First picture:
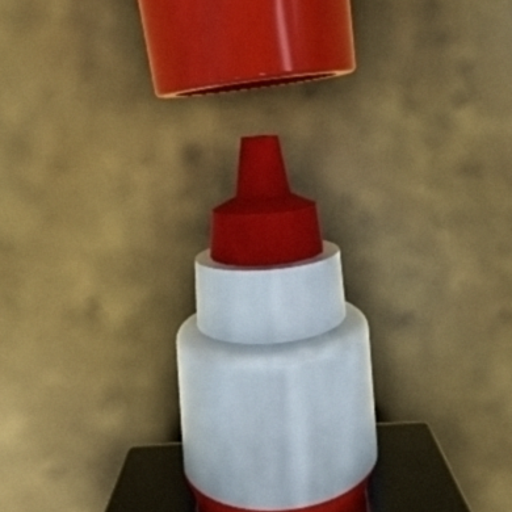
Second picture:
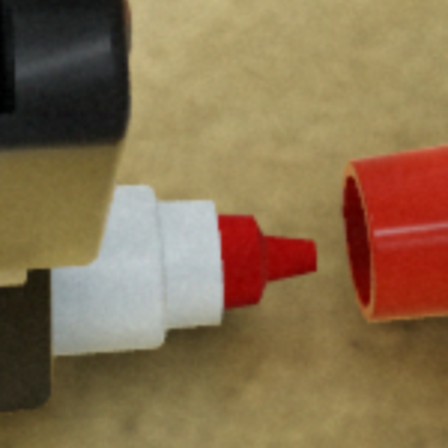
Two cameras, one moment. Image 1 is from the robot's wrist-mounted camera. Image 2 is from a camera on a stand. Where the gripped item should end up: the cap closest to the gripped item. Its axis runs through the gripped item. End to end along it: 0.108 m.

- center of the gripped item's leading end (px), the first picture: (259, 136)
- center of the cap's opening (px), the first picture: (256, 84)
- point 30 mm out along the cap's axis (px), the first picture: (304, 437)
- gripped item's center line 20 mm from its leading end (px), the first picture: (275, 367)
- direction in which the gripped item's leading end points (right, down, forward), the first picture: [-0.07, -1.00, -0.02]
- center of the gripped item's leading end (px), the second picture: (314, 255)
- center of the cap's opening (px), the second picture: (357, 241)
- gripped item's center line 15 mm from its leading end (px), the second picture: (165, 265)
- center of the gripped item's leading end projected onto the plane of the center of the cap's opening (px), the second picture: (356, 250)
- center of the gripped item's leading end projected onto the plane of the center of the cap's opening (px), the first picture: (252, 86)
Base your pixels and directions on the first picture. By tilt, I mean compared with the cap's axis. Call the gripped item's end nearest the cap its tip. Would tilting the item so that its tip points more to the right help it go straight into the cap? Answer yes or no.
no
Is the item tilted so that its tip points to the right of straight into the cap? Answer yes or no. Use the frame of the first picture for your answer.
yes
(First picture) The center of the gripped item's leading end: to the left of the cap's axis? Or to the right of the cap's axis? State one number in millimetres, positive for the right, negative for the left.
-0.3
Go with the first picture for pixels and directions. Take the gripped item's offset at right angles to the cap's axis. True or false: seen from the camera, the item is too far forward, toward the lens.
False
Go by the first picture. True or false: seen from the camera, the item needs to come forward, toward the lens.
True
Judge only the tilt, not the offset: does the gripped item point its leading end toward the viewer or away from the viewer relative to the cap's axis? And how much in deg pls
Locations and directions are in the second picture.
1.8° toward
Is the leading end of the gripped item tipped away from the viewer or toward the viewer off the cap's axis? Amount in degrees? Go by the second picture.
1.8° toward
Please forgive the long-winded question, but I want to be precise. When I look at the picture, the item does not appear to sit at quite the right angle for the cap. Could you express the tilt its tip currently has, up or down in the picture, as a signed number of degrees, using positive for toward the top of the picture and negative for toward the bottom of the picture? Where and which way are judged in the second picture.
-3.6°
